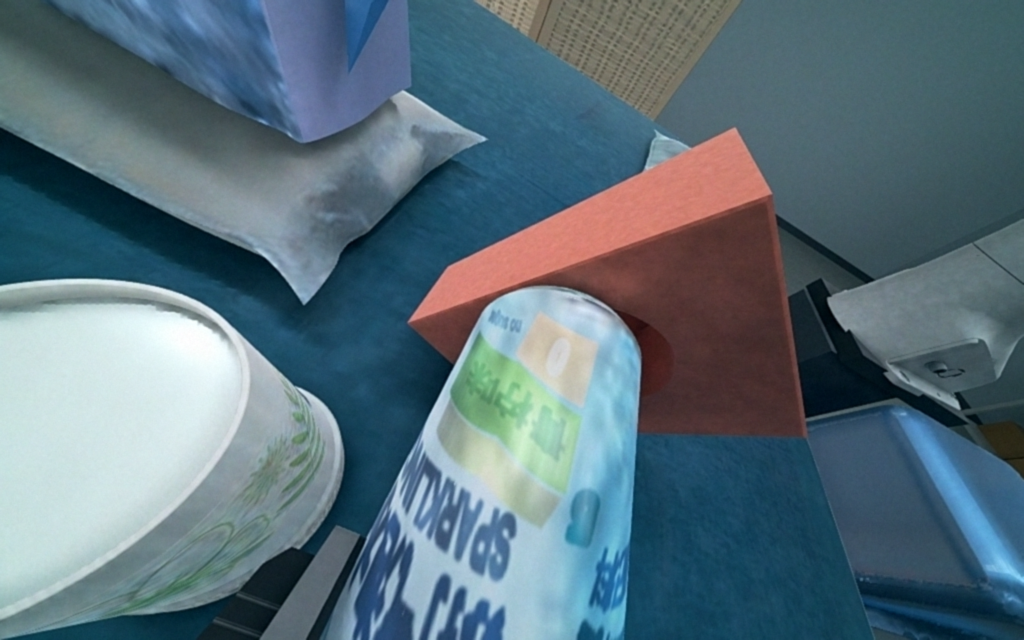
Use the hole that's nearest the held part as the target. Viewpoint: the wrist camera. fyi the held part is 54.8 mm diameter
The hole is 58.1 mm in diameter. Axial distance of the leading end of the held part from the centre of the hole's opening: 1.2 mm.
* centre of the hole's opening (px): (588, 360)
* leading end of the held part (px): (557, 335)
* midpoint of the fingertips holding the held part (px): (464, 639)
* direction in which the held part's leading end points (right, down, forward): [0.31, -0.74, 0.60]
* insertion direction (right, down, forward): [0.30, -0.72, 0.63]
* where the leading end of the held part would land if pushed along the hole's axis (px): (558, 332)

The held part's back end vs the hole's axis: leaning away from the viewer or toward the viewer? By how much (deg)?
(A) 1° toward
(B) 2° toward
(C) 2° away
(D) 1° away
C

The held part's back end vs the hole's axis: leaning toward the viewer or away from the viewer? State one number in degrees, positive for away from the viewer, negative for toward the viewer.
2

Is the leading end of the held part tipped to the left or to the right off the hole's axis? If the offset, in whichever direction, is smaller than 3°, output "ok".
ok

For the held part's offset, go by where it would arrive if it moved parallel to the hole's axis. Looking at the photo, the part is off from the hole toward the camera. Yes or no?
Yes

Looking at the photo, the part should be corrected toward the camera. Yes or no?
No
